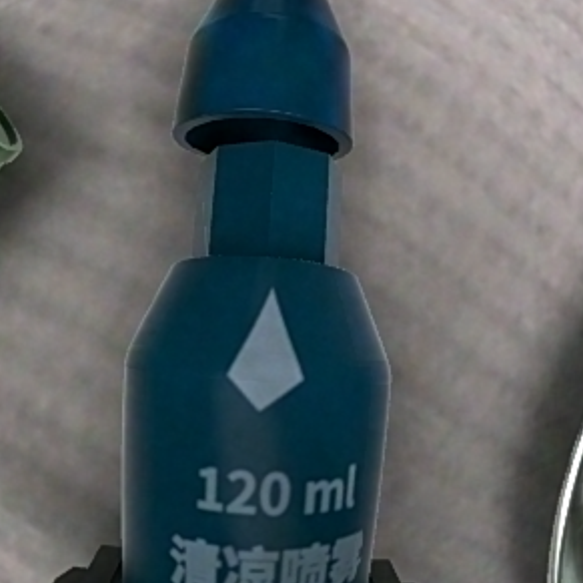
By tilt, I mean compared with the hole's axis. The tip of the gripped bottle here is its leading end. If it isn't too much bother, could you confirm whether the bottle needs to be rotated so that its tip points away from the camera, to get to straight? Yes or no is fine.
No

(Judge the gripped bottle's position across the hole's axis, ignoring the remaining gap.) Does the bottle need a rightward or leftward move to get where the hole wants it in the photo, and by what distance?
Leftward, 2 mm

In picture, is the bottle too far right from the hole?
Yes

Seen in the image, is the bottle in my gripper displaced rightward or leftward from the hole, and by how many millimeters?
Rightward, 2 mm

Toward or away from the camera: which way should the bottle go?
Toward the camera
